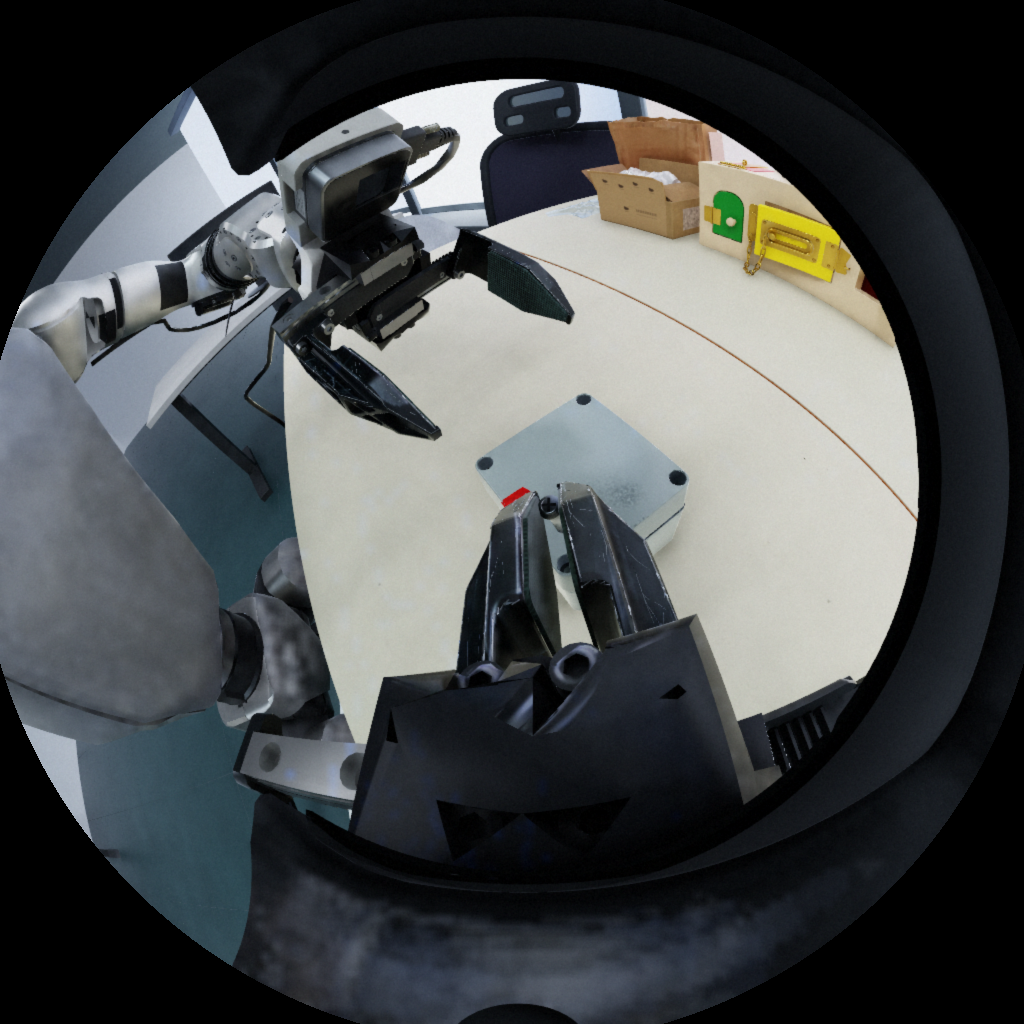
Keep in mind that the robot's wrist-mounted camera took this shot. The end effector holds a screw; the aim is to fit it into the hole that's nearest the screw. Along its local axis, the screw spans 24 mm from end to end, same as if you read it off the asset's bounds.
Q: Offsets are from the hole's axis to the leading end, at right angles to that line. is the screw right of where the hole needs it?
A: yes
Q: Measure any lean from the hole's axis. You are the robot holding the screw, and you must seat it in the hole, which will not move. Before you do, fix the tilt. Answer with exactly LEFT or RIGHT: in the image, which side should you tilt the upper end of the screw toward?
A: RIGHT
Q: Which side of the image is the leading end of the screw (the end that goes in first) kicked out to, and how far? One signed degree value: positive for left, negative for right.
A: -5°
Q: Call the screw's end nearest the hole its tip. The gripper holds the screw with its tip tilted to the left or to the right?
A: The tip is tilted to the right.
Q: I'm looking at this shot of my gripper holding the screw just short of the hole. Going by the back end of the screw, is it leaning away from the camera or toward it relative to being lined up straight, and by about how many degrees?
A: Toward the camera, 9°
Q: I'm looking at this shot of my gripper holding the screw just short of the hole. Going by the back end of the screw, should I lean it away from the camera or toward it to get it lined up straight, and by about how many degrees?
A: Away from the camera, 9°
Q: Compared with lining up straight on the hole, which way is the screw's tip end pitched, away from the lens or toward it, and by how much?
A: Away from the lens, 9°
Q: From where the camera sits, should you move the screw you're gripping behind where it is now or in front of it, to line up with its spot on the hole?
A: In front
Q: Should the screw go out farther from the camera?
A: No
